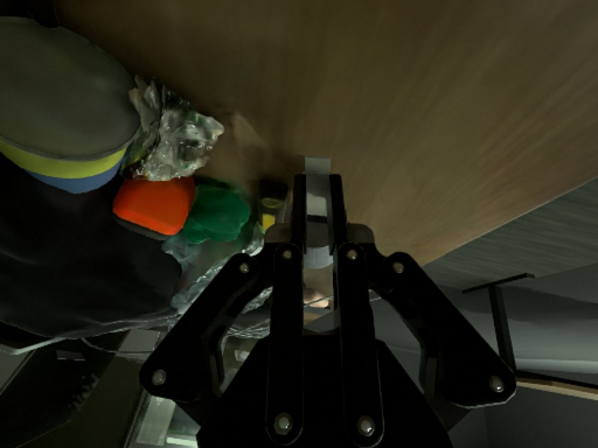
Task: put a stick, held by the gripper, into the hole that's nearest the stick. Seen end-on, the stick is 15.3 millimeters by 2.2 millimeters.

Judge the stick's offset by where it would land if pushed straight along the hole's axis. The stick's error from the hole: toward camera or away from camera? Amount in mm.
Away from camera, 2 mm.
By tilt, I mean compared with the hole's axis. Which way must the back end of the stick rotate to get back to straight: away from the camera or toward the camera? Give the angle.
Away from the camera, 1.6°
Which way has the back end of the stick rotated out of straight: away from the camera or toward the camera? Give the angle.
Toward the camera, 1.6°
